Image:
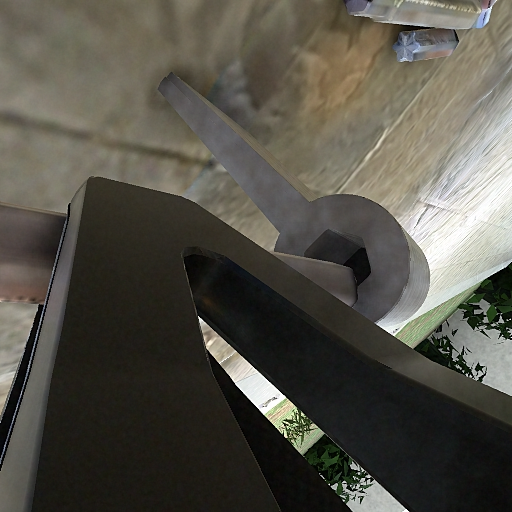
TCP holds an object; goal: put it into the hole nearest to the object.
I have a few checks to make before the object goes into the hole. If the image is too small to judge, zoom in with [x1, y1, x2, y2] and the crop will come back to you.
[220, 200, 410, 390]
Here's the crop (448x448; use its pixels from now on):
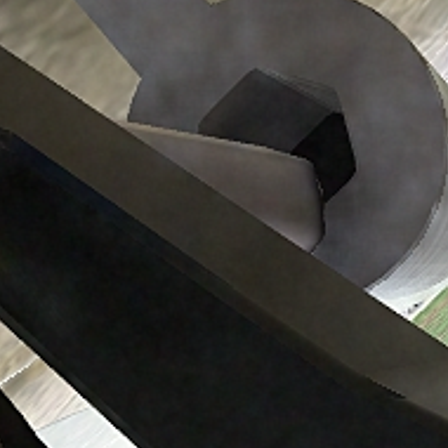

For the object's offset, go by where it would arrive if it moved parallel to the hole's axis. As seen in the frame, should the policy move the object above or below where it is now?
Above

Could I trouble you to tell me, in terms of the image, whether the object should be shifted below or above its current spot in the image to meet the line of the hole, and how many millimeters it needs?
Above, 5.6 mm

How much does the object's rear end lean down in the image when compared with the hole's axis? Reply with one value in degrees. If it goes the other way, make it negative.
-2.6

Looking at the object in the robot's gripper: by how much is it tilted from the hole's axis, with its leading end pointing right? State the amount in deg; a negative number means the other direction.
+22.6

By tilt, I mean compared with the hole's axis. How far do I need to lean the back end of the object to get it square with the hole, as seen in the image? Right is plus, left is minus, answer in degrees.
22.6°
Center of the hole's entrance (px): [274, 147]
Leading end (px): [275, 215]
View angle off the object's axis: 37.7°
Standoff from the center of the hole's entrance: 3.8 mm
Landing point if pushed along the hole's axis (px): [288, 216]
